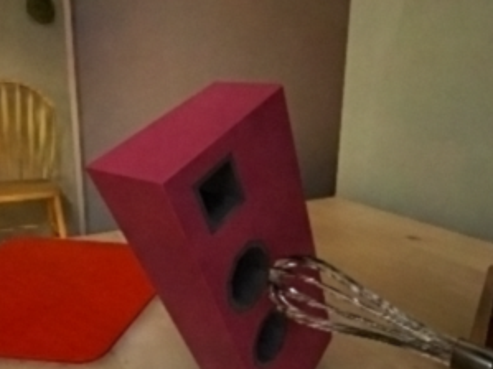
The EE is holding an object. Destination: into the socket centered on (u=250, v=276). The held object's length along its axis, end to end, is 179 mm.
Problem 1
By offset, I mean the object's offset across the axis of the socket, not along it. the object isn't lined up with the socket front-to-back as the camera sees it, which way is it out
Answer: forward, toward the camera
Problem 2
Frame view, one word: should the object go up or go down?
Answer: down
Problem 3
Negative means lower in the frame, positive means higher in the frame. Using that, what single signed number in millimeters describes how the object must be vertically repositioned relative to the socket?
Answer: -2.8 mm
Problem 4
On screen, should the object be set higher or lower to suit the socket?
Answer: lower
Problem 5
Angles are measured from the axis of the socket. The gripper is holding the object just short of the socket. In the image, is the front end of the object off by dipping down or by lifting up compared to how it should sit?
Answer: up
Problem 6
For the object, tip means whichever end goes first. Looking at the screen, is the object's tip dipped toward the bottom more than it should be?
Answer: No
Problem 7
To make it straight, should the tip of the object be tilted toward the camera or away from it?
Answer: The tip should be tilted 2° toward the camera.
